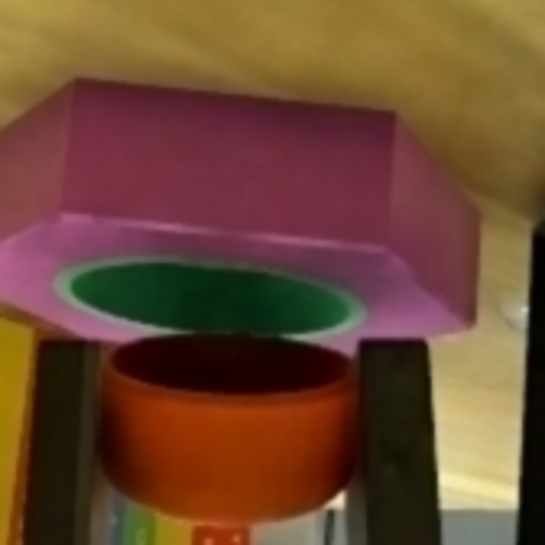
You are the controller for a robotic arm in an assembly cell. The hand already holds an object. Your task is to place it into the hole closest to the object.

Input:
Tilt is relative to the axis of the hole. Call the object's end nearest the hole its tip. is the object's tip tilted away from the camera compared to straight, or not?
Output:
no

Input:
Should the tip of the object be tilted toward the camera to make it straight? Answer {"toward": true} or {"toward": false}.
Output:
{"toward": false}

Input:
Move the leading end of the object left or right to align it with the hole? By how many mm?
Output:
left, 2.9 mm

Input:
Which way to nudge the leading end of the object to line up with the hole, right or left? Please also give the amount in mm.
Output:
left, 2.9 mm

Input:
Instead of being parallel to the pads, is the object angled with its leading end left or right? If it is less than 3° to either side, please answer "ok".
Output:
ok

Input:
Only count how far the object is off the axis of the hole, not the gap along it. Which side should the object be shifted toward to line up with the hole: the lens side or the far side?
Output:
the far side

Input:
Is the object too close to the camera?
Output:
Yes.

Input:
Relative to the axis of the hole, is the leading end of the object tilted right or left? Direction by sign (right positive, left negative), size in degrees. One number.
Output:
-3

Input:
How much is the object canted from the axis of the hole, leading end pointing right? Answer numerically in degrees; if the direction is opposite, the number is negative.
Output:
-3
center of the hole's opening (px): (209, 303)
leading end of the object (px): (229, 361)
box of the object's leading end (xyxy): [92, 330, 366, 400]
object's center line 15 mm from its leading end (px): (224, 491)
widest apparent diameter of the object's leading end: 274 px
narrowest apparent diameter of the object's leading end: 69 px
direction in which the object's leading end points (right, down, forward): [0.03, -0.97, -0.25]
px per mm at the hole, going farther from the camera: 1.9
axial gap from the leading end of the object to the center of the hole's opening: 11.1 mm
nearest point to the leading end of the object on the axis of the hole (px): (201, 390)
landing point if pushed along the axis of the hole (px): (238, 263)
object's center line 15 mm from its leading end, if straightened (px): (216, 499)
